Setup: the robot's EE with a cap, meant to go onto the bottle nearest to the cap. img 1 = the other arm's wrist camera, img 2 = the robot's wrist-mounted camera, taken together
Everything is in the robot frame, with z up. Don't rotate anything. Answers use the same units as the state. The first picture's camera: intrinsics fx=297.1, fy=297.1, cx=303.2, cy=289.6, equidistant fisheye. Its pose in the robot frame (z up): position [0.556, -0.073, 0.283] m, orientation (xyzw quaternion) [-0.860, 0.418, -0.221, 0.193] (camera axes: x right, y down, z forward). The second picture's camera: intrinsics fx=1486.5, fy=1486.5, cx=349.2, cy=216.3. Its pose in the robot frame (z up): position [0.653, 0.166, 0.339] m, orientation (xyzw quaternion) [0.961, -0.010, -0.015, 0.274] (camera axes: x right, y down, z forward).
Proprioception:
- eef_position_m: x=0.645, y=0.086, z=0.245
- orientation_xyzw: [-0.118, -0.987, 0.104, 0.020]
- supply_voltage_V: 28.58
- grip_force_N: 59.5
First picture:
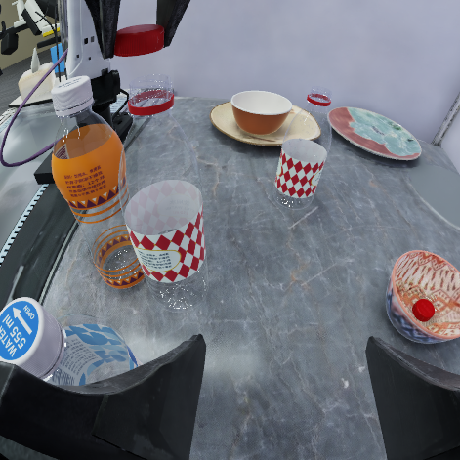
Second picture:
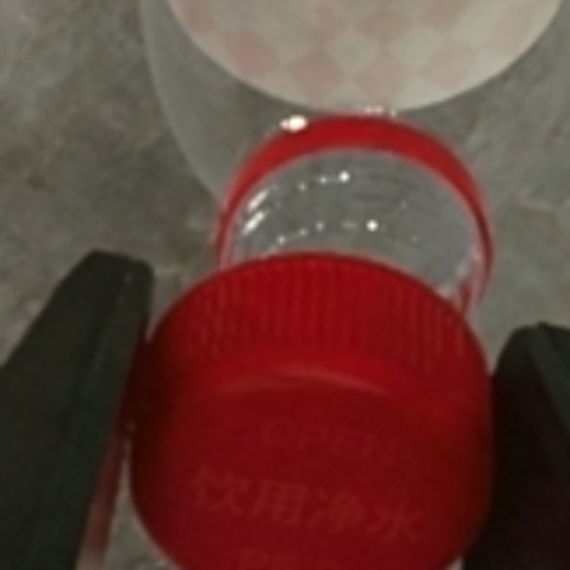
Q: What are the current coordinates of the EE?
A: x=0.645, y=0.086, z=0.245
